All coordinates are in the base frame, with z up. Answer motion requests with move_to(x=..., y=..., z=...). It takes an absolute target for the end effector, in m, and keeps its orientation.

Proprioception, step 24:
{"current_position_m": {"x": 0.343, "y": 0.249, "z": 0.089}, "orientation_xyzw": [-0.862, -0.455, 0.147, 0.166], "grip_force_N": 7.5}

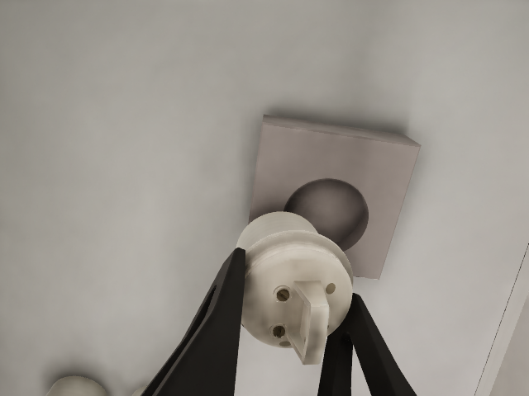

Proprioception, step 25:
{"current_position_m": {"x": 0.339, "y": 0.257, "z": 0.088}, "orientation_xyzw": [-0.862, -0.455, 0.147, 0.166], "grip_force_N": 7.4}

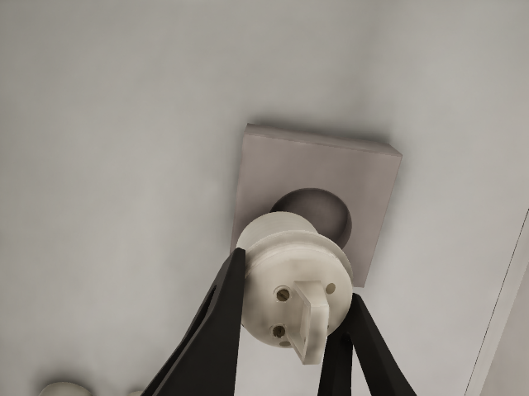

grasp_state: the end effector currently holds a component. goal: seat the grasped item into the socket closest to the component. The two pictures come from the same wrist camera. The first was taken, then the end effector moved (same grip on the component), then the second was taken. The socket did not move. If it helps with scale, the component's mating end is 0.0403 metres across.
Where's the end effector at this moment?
{"x": 0.339, "y": 0.257, "z": 0.088}

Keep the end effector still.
move_to(x=0.339, y=0.257, z=0.088)

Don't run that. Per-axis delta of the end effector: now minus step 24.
{"x": -0.004, "y": 0.008, "z": -0.001}

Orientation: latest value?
[-0.862, -0.455, 0.147, 0.166]
